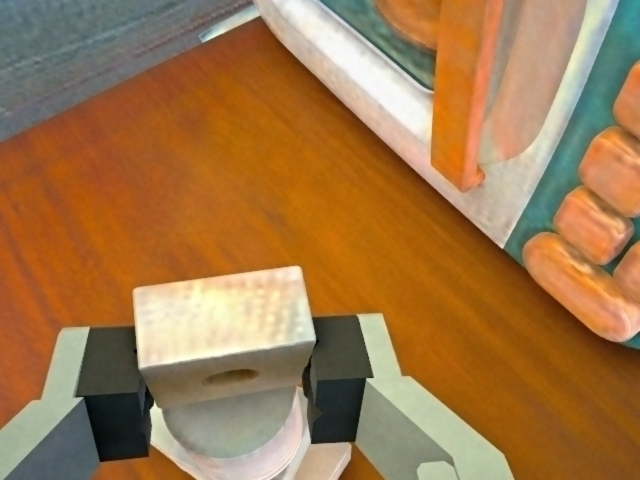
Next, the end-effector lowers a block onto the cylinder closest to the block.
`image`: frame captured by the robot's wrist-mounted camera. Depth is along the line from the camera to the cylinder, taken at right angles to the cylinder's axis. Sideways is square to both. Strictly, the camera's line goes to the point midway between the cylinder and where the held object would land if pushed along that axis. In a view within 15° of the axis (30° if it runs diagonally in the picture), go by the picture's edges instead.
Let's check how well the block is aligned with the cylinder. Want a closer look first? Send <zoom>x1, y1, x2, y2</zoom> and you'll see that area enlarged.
<zoom>70, 180, 370, 480</zoom>
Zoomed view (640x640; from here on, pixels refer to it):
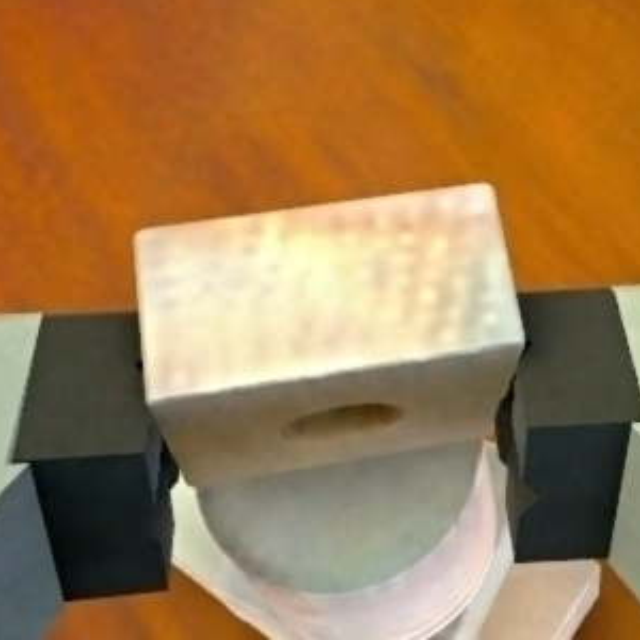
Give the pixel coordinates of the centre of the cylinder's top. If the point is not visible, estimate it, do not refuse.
[337, 446]
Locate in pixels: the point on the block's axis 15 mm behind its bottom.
[331, 341]
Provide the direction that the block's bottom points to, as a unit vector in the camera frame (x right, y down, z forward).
[-0.12, 0.46, 0.88]
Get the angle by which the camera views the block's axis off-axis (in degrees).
16
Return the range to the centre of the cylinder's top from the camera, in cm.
13.7 cm
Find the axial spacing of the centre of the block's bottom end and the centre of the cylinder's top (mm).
5
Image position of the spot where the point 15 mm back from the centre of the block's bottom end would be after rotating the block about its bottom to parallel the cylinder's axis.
[308, 330]
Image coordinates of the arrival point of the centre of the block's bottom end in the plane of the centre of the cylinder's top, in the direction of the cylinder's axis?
[341, 407]
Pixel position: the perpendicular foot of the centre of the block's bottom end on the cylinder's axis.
[329, 430]
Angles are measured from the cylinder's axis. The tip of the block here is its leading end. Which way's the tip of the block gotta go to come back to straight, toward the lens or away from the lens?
Toward
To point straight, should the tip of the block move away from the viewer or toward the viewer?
toward
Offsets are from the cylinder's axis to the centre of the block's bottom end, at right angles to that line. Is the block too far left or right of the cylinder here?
right
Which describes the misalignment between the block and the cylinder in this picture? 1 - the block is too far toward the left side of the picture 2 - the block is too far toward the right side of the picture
2
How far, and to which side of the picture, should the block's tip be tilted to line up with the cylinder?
6° to the right
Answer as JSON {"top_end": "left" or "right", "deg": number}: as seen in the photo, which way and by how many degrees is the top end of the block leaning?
{"top_end": "right", "deg": 6}
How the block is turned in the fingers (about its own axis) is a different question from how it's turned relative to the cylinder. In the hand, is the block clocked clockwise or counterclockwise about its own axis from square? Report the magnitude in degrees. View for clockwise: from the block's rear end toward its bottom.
6 deg counterclockwise
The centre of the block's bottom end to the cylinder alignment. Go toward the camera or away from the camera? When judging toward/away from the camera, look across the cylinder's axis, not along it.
Toward
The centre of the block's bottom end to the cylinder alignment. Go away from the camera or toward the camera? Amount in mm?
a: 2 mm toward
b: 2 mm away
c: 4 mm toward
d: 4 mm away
c
